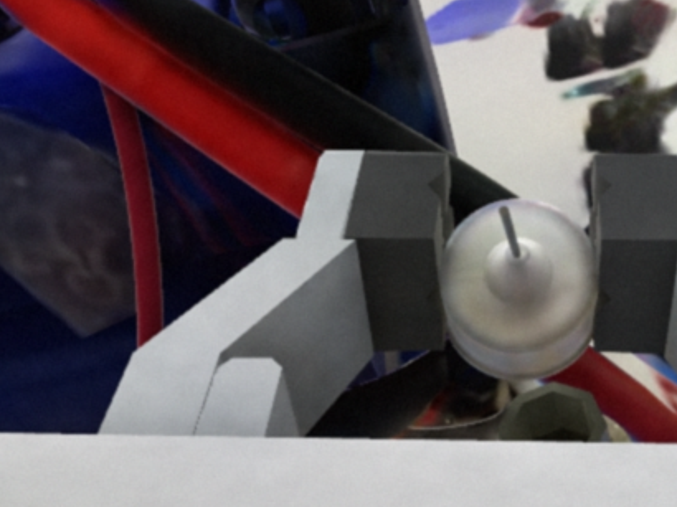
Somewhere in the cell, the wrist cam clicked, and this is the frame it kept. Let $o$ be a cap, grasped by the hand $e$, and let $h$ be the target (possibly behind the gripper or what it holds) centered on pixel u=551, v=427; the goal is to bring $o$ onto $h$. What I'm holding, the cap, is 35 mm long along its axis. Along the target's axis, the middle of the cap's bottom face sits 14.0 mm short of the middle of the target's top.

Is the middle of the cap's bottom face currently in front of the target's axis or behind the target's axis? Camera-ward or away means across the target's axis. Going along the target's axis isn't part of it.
Behind
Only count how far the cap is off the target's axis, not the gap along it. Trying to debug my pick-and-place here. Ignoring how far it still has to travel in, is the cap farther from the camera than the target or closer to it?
Farther
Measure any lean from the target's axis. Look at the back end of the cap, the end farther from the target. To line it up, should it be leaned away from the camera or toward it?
Away
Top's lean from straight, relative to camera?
29° toward the camera.
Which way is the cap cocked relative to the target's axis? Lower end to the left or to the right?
Left
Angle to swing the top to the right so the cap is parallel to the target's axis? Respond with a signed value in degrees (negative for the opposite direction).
-2
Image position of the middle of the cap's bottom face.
[521, 300]
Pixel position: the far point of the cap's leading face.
[502, 225]
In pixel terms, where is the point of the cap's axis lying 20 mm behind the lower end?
[517, 252]
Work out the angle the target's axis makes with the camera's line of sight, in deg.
35
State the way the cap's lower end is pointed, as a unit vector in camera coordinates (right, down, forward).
[0.03, 0.35, 0.94]
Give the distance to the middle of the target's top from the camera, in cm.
12.0 cm
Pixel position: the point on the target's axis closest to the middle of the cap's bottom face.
[532, 357]
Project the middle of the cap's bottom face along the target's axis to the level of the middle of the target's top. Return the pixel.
[539, 370]
